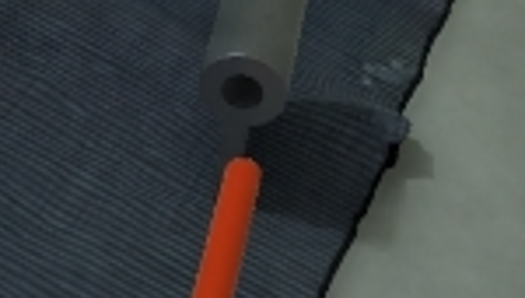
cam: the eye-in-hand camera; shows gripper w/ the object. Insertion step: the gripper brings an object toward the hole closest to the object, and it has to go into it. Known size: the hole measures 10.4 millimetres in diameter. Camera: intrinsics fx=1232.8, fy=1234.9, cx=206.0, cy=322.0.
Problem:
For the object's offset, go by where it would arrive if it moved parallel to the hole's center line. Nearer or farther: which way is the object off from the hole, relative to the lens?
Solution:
Nearer
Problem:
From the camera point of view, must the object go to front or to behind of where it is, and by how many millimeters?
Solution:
To behind, 2 mm
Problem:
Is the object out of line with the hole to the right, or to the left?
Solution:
right
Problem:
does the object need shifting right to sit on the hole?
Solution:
no
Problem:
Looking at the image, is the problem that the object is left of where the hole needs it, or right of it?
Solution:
It's right of it.
